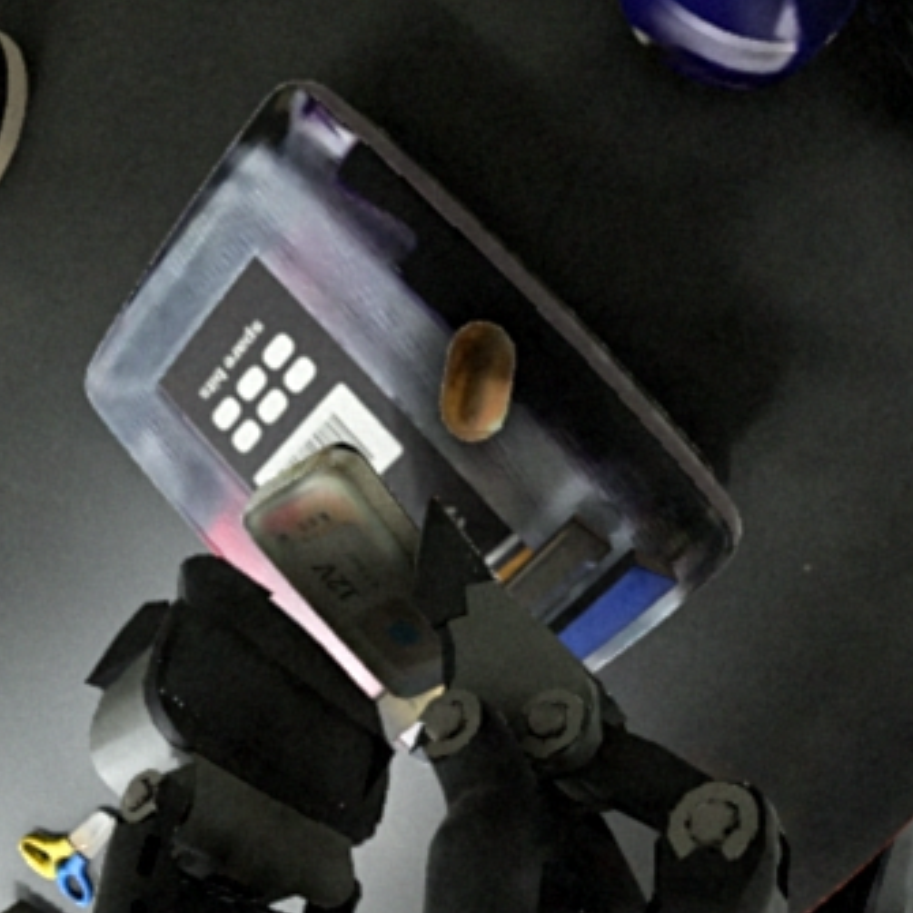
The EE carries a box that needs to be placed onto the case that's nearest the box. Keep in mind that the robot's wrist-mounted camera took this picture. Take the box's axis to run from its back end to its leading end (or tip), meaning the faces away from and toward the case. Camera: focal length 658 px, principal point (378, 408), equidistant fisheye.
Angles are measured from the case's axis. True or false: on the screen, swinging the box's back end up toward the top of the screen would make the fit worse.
False

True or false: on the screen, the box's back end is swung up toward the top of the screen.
False

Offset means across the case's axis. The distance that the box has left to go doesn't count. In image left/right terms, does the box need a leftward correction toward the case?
Yes

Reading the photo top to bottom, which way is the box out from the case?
Toward the bottom

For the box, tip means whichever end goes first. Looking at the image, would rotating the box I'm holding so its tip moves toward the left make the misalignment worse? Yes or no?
Yes

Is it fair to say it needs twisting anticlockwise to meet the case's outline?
Yes

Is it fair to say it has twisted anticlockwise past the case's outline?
No

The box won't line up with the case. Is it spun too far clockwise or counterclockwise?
It's spun 13° too far clockwise.
